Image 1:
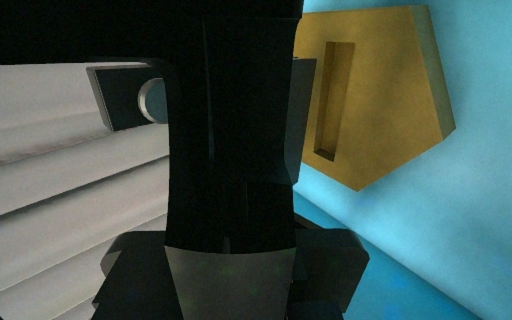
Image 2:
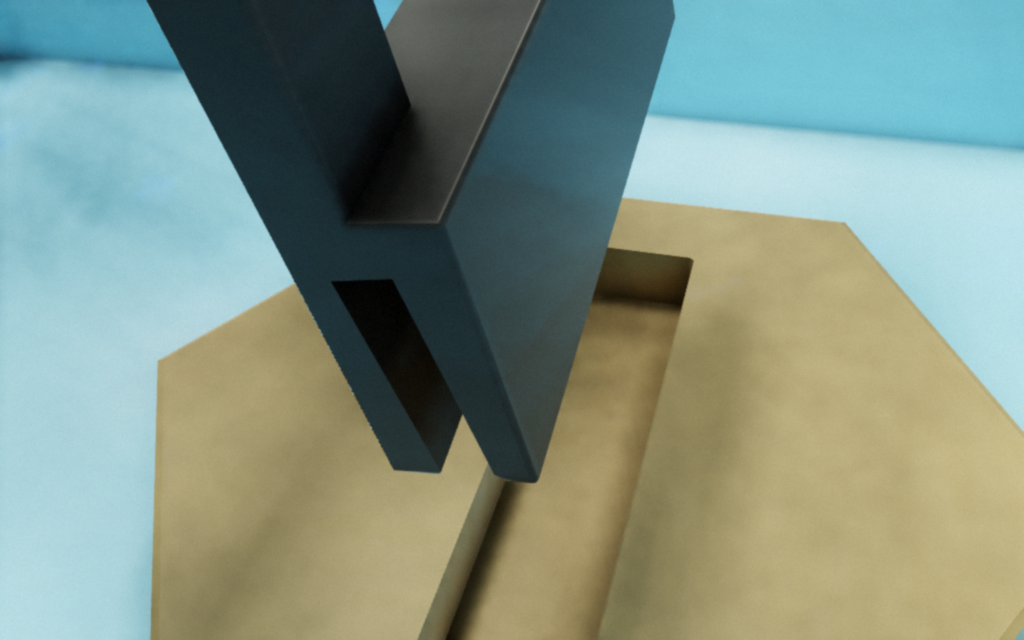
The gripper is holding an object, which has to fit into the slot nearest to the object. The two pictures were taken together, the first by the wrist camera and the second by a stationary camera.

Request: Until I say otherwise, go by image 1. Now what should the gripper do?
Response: Swing the object's back end 11° away from the camera, pivoting on its leading end. Move the object 0.0022 m up in the image. Then guide it straight in.
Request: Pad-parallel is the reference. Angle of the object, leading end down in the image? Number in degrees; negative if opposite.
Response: 0
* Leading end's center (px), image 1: (296, 126)
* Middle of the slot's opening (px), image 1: (330, 108)
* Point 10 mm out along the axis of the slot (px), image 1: (322, 111)
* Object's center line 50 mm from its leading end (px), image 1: (242, 148)
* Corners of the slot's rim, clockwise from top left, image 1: (326, 41), (355, 42), (333, 162), (313, 152)
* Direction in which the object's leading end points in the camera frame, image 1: [0.69, -0.33, 0.65]
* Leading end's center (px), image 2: (560, 204)
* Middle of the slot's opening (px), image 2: (575, 429)
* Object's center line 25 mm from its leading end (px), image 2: (514, 28)
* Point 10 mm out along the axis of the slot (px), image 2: (573, 382)
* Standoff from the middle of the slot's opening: 0.0393 m
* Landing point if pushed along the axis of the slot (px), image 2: (567, 420)
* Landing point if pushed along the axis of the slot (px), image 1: (331, 111)
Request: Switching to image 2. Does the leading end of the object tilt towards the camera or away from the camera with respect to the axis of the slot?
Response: Away
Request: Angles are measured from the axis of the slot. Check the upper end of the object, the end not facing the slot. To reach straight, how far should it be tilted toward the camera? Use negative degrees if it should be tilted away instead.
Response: -4°
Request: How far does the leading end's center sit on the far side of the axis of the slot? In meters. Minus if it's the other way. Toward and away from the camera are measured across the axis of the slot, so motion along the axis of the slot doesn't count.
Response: 0.0020
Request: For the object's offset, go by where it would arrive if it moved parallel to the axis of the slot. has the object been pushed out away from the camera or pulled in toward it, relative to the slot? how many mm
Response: pushed out away from the camera, 2.0 mm
